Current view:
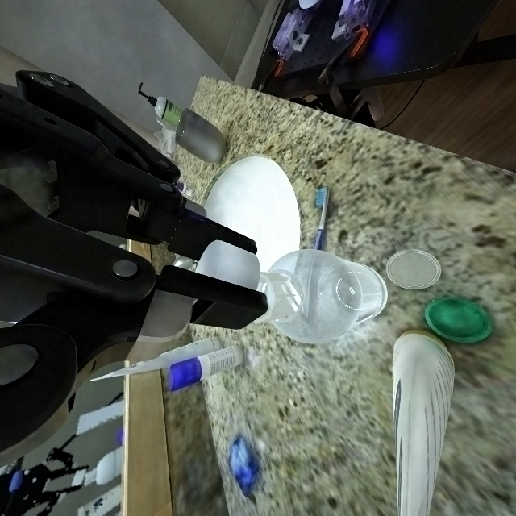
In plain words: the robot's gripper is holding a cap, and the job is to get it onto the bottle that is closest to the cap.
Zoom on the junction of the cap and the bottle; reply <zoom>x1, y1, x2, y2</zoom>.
<zoom>210, 230, 330, 350</zoom>
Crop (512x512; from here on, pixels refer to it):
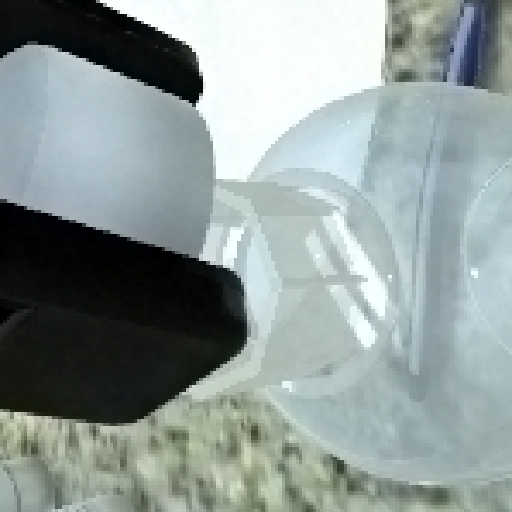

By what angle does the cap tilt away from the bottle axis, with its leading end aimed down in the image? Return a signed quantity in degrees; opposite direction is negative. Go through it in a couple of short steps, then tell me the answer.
Leading end at (137, 221)
10 mm back along its center line: (55, 196)
If it were straight, that would be at (60, 218)
The difference has a component of 22.8 px up in the image
At about 9.8 px/mm, that's 22.8 / 9.8 = 2.3 mm
Its back end leans asin(2.3 / 10) = 13° that way, so its leading end points down in the image
Answer: +13

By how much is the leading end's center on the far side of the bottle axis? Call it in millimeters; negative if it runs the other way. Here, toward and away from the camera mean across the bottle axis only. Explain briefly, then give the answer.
Leading end at (137, 221), bottle at (195, 285)
Gap along the axis ≈ 4.3 mm
Pushed straight on, it lands at (165, 222)
Its miss has a component of 30.0 px farther from the camera
Scale that way ≈ 6.08 px/mm
Offset = 30.0 / 6.08 = 4.9 mm
Answer: +4.9

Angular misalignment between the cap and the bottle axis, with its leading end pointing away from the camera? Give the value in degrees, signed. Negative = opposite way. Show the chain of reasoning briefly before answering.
If it were straight, the cap would be seen about 51° from end-on
It's seen about 62° from end-on
Its back end leans 62 - 51 = 11° farther from the camera, so its leading end points closer to the camera
Answer: -11
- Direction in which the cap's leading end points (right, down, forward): [0.80, 0.33, 0.51]
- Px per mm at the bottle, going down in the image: 9.4
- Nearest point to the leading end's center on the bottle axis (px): (166, 286)
